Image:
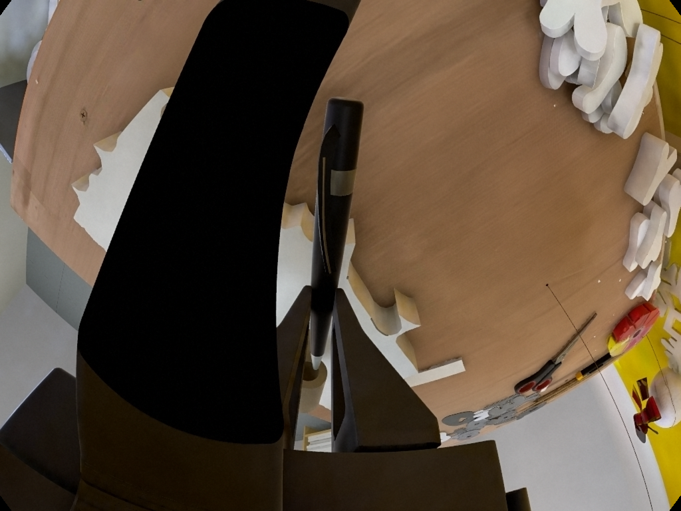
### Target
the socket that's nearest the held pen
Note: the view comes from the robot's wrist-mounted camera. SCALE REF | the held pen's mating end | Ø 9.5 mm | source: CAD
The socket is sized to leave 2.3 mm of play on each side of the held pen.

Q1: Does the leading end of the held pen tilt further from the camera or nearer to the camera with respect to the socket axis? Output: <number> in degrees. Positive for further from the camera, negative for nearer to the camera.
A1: +1
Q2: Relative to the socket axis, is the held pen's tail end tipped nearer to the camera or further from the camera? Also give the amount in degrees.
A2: 1° nearer
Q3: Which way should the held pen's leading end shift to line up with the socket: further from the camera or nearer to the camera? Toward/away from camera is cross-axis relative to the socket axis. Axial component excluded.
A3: nearer
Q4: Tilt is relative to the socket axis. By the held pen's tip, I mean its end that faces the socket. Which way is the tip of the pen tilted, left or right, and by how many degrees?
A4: Right, 3 degrees
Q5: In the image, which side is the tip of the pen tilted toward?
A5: Right
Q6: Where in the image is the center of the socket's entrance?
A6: (307, 371)
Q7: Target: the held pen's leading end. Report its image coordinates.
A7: (315, 368)
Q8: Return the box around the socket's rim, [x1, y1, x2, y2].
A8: [296, 361, 319, 381]
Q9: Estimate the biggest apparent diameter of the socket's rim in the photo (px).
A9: 23
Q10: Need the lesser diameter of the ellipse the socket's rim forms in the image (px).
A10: 19
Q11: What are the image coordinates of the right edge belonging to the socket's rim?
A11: (319, 373)
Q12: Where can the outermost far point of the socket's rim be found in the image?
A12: (309, 361)
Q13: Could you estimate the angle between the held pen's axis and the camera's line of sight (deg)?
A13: 30
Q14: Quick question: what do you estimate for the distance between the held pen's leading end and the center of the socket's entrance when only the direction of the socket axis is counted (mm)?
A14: 0
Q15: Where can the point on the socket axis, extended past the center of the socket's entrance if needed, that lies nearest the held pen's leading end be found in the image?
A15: (307, 370)
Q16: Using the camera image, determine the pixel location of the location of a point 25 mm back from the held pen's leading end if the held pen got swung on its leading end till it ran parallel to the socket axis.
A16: (320, 345)
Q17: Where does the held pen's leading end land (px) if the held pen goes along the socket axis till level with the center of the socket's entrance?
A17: (315, 368)
